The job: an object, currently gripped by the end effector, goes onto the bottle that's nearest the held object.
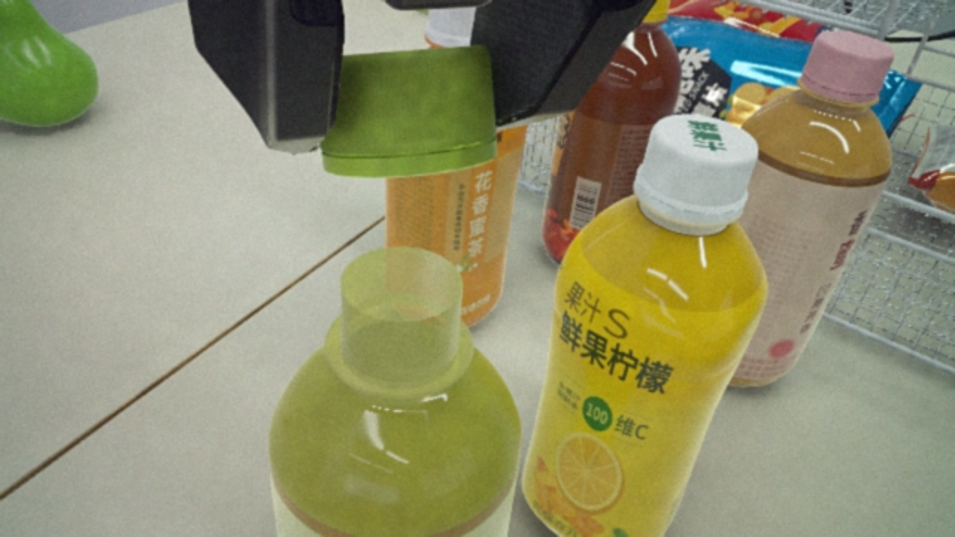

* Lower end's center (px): (411, 162)
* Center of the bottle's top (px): (402, 281)
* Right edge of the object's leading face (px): (497, 155)
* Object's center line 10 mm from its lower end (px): (405, 102)
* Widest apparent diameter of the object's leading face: 174 px
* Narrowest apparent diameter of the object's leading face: 26 px
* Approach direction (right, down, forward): [-0.08, 0.80, 0.60]
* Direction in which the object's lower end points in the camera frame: [0.07, 0.95, 0.29]
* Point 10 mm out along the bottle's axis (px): (403, 240)
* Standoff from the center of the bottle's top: 29.1 mm
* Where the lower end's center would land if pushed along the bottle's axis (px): (406, 295)
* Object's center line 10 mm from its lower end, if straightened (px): (413, 107)
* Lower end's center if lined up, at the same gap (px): (405, 149)
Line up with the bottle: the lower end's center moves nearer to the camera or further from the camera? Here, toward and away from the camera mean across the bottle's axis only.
Further
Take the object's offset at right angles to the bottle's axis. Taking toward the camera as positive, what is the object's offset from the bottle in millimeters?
4.5 mm
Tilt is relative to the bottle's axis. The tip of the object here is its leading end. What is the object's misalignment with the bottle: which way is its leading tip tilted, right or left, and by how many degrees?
Right, 7 degrees
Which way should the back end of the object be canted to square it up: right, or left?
It should be canted right.
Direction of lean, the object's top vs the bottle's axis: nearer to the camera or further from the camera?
Further
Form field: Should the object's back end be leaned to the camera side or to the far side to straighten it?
The back end should be leaned 20° to the camera side.
